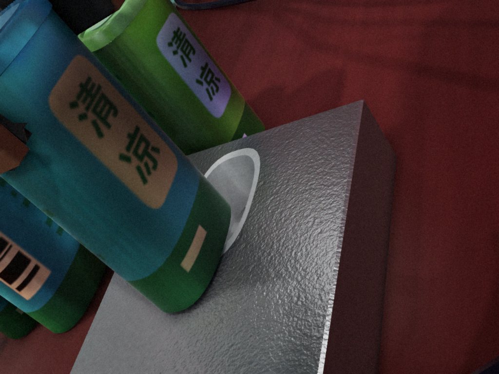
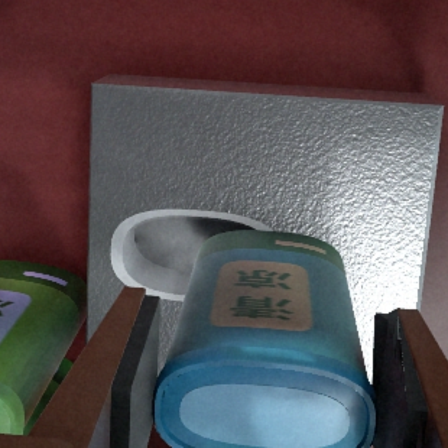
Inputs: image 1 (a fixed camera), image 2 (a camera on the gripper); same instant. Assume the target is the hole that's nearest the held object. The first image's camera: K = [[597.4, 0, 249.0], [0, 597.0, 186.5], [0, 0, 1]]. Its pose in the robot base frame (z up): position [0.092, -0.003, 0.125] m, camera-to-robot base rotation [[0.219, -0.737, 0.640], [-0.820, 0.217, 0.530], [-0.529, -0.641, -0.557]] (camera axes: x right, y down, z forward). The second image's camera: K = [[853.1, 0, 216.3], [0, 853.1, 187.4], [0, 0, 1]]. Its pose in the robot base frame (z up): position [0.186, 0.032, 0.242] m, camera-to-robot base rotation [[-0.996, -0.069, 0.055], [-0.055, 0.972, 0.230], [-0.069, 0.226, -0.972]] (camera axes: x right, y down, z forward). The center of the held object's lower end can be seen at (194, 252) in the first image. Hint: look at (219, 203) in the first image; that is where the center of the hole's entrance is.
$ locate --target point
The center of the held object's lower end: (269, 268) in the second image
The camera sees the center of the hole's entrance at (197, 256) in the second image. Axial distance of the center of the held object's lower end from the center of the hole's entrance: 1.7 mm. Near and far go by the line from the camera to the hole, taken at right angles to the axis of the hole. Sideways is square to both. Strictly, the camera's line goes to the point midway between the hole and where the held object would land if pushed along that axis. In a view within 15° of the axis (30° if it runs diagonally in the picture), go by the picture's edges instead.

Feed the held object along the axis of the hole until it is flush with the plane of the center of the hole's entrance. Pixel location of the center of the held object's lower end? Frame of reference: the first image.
(198, 255)

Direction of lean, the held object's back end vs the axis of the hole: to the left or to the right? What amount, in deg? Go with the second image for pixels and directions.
0°

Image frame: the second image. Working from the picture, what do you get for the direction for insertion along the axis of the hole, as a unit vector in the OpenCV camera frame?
[0.07, -0.23, 0.97]

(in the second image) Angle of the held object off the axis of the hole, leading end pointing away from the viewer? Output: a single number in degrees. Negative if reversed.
-1

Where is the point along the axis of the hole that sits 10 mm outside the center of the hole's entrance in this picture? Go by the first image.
(200, 182)

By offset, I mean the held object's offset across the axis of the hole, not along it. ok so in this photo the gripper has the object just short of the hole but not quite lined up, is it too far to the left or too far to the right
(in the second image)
too far to the right

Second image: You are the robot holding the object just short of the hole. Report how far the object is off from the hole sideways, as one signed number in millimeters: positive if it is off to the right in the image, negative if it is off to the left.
+19 mm

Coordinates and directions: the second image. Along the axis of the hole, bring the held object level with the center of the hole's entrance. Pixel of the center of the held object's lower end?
(269, 266)

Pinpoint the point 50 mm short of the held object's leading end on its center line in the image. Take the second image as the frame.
(266, 350)

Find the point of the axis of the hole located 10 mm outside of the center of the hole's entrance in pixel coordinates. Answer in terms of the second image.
(193, 268)

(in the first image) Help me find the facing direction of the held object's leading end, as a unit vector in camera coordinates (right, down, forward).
[0.55, 0.64, 0.54]

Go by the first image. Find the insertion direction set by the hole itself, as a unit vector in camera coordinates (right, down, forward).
[0.53, 0.64, 0.56]

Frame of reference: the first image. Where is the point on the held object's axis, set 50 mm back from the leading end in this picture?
(69, 131)

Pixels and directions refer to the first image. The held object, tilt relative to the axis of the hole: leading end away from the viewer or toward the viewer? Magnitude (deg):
toward, 1°
